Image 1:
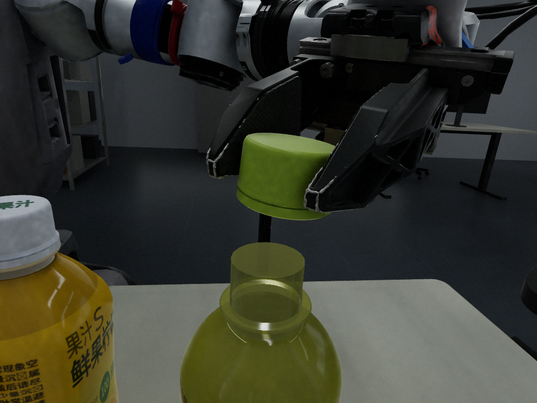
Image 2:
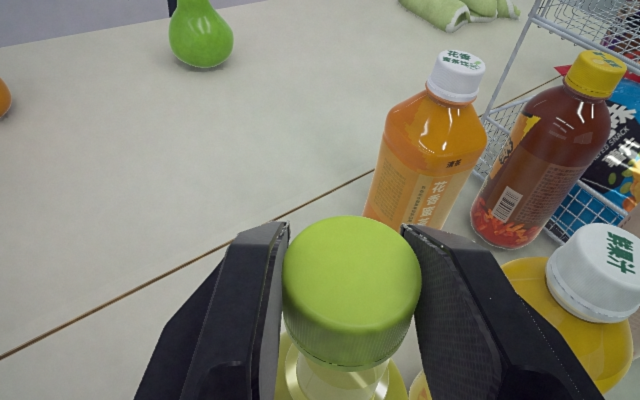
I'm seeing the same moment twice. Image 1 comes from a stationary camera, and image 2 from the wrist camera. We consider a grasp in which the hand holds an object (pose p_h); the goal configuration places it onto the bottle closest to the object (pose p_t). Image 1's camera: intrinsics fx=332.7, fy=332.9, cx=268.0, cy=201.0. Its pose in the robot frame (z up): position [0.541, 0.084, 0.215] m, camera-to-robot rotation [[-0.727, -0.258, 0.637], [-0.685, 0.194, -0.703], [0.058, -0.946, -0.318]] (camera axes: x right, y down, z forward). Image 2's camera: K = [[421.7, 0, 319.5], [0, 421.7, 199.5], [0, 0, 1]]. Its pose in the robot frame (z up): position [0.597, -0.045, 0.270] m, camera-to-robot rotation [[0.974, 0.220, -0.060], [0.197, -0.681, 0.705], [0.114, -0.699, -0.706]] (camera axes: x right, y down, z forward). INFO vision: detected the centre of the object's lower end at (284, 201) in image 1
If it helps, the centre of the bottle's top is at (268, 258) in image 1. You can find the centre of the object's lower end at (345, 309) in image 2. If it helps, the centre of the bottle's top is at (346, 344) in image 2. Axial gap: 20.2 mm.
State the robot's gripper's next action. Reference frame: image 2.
Tilt the object's tail end 4 degrees right and 3 degrees away from the camera, pivoting on its bottom. Move the object 2.9 mm right and 2.5 mm away from the camera. Then push it straight on.
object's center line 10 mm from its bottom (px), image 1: (289, 169)
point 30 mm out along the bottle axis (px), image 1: (273, 168)
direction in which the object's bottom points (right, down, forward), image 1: [-0.14, 0.93, 0.34]
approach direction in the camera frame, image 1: [-0.06, 0.95, 0.32]
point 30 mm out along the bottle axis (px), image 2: (367, 282)
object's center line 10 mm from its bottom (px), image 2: (348, 286)
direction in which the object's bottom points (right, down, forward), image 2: [-0.03, 0.69, 0.72]
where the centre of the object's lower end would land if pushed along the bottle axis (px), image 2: (333, 348)
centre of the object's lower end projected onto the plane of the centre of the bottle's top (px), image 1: (279, 259)
